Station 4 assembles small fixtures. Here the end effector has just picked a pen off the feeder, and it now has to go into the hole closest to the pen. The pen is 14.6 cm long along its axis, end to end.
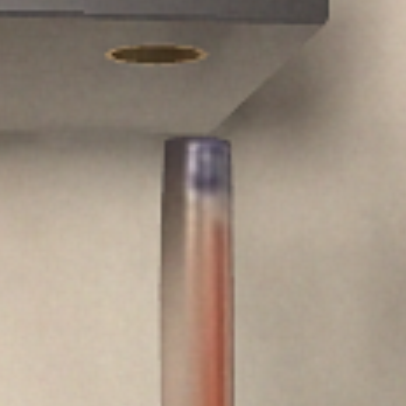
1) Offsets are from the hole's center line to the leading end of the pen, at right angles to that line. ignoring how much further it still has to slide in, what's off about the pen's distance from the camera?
it's too far
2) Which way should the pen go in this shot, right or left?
It should go left.
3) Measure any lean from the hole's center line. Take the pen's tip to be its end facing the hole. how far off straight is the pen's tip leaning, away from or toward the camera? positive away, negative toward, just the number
+6°
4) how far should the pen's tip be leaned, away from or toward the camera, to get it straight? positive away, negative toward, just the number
-6°
